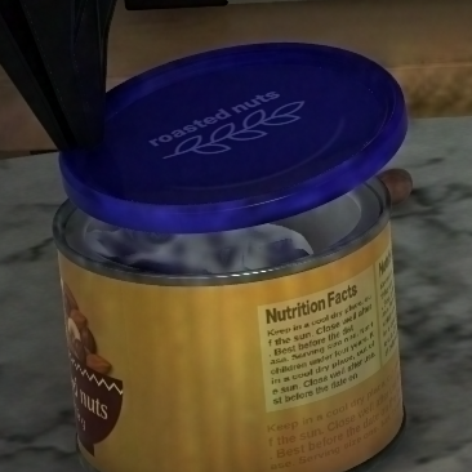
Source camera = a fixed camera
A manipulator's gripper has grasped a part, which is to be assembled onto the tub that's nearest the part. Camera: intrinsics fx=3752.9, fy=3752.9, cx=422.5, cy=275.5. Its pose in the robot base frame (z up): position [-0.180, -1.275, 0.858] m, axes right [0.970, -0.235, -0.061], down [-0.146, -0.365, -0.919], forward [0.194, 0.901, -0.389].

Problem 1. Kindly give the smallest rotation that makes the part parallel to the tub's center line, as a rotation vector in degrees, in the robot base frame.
[-6, 7, 0]

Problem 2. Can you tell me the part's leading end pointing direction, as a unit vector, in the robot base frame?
[0.12, 0.10, -0.99]

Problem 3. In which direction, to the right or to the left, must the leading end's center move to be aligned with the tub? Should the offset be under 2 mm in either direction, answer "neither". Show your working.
Leading end at [235, 147], tub at [221, 209]
Gap along the axis ≈ 13.0 mm
Pushed straight on, it lands at [239, 195]
Its miss has a component of 18.5 px to the right
Scale that way ≈ 4.0 px/mm
Offset = 18.5 / 4.0 = 4.6 mm
=> left

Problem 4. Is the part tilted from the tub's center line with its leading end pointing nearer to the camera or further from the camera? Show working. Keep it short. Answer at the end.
Leading end at [235, 147]
10 mm back along its center line: [228, 112]
If it were straight, that would be at [231, 109]
The difference has a component of 1.6 px nearer to the camera
At about 1.39 px/mm, that's 1.6 / 1.39 = 1.2 mm
Its upper end leans asin(1.2 / 10) = 7° that way, so its leading end points further from the camera
=> further

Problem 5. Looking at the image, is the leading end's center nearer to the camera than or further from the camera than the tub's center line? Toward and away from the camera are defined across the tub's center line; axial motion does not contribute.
further

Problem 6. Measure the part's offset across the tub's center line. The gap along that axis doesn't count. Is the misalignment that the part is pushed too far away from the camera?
Yes

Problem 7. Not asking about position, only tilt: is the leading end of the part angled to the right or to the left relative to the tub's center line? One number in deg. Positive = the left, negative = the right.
-6

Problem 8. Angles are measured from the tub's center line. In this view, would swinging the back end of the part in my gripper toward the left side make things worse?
Yes

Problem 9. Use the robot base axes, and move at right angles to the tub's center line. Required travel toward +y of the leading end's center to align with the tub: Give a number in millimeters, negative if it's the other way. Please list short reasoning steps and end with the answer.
Move to the right ≈ -4.6 mm, along [0.99, -0.16, 0.00]
Move further from the camera ≈ -8.1 mm, along [0.16, 0.99, 0.00]
y: -4.6 × -0.16 + -8.1 × 0.99 = -7.3 mm
=> -7.3
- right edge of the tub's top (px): [392, 194]
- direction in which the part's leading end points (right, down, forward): [0.15, 0.86, 0.49]
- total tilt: 9°
